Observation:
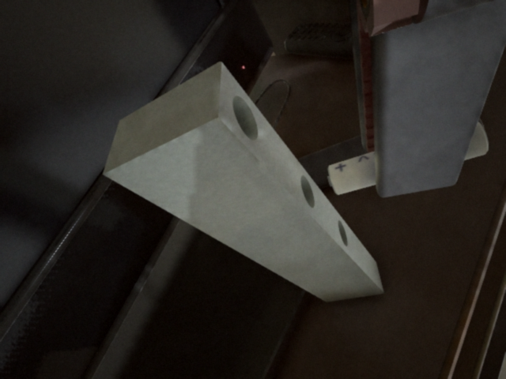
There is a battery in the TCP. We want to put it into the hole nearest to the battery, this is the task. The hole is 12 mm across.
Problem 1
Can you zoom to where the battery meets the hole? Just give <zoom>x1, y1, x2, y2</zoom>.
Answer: <zoom>260, 150, 400, 290</zoom>
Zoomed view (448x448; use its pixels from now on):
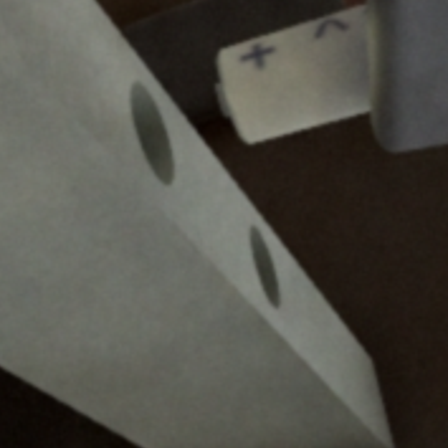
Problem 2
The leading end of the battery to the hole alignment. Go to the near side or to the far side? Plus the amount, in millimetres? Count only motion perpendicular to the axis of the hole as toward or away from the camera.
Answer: 1.1 mm to the far side
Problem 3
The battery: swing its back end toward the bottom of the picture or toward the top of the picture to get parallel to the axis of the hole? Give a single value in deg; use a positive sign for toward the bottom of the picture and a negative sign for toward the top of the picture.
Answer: -1.4
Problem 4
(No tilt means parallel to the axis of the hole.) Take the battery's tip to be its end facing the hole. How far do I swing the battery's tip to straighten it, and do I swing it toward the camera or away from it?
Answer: 3.4°, away from the camera
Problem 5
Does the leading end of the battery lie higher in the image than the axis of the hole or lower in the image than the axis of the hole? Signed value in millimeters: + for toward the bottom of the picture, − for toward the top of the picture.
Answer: -1.1
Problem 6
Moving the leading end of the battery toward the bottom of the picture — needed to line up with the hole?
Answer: yes
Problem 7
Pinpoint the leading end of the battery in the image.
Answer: [221, 100]
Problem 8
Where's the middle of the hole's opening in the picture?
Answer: [152, 133]
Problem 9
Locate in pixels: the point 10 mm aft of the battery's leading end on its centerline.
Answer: [317, 72]
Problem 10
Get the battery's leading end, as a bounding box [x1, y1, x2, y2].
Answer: [205, 55, 236, 146]
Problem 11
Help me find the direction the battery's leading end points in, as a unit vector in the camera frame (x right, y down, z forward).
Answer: [-0.89, 0.28, 0.37]
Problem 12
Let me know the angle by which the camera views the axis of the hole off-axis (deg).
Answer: 74.7
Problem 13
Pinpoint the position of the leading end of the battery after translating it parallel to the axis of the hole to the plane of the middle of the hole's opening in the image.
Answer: [147, 124]
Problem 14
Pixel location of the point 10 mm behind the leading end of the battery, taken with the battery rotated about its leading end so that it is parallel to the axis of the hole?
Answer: [316, 70]
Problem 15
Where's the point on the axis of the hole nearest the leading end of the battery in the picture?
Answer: [226, 109]
